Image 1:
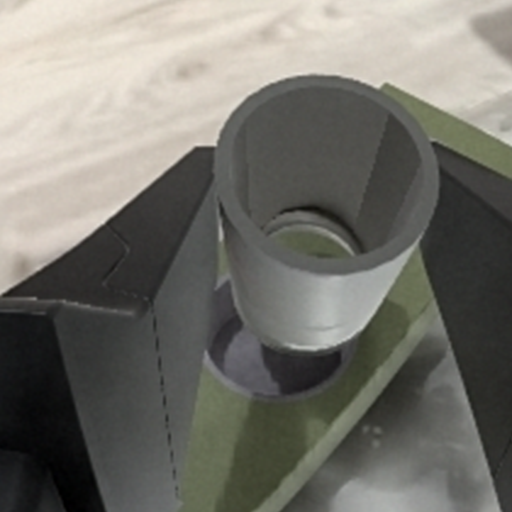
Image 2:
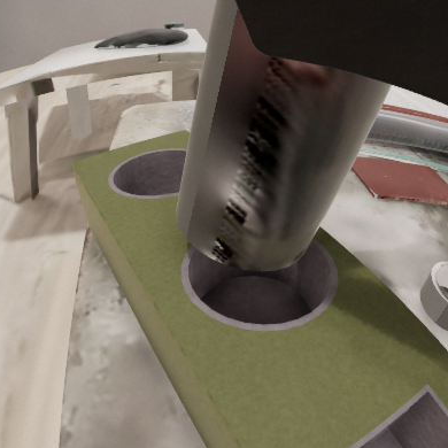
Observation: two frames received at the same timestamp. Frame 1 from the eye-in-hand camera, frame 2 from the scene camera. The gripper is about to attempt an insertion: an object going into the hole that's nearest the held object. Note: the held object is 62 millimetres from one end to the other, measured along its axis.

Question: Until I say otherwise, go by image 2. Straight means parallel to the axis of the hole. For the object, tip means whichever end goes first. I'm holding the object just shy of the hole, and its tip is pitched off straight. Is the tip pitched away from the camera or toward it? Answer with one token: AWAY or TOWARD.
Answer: AWAY
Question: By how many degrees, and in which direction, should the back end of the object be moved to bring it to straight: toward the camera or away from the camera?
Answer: 2°, away from the camera
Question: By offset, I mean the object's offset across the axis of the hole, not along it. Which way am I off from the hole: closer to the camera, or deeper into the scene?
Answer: Deeper into the scene.
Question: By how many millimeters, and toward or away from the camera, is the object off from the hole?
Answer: 7.8 mm away from the camera.
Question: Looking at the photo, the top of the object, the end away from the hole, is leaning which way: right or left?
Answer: right
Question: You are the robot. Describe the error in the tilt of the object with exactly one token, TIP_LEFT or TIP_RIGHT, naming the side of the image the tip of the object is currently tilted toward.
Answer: TIP_LEFT
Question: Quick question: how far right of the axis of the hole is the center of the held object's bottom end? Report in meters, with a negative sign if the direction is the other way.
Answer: -0.0051
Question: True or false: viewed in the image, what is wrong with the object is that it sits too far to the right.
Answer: False
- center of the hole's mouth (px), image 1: (275, 327)
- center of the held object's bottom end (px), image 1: (304, 287)
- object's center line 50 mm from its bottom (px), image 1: (320, 201)
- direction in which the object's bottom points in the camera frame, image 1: [0.06, 0.55, 0.83]
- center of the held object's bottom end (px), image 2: (244, 220)
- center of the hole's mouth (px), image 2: (261, 267)
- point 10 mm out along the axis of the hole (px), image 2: (265, 234)
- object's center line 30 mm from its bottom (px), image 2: (283, 111)
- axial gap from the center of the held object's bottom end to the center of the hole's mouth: 0.0077 m
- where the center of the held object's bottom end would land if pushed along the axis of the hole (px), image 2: (243, 244)
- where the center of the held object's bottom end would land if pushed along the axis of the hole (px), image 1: (302, 303)
